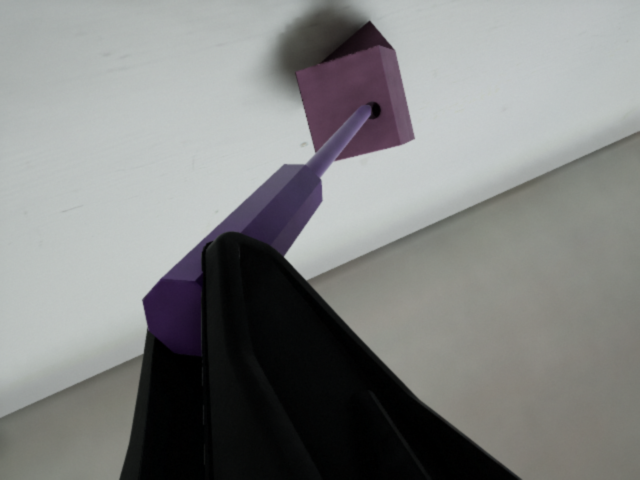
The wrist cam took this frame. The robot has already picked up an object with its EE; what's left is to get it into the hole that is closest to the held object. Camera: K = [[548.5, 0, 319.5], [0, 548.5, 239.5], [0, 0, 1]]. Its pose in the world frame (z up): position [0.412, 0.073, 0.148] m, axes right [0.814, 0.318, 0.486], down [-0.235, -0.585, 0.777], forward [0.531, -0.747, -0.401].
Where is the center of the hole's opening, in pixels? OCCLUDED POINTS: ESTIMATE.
(372, 110)
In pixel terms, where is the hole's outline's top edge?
(372, 101)
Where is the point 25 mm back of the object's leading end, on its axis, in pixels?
(359, 117)
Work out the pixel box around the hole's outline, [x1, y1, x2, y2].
[363, 101, 380, 119]
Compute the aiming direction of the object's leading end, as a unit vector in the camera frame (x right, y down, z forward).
[0.24, -0.40, 0.89]
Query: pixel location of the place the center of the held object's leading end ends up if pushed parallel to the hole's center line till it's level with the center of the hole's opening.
(370, 106)
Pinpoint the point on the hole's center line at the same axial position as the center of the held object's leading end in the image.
(370, 110)
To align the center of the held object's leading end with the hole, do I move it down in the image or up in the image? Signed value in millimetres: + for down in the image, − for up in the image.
+1.8
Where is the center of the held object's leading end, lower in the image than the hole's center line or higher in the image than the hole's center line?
Higher
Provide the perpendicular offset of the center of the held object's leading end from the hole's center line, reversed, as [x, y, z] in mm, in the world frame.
[0.3, -1.0, 1.6]
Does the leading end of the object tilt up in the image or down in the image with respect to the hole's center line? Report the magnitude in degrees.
9° up
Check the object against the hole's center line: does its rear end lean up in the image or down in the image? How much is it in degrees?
9° down
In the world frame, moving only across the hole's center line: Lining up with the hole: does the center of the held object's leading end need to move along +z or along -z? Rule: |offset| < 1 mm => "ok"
+z
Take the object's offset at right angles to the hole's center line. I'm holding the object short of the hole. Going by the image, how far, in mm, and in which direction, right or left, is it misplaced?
0.8 mm, left
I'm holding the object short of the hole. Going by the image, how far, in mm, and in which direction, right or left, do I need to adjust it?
0.8 mm, right
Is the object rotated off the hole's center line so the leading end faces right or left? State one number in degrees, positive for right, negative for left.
-5
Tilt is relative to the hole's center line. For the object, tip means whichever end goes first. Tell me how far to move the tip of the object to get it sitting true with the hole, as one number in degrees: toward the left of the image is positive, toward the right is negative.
-5°
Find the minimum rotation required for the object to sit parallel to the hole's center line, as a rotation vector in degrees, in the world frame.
[-6, -8, -2]
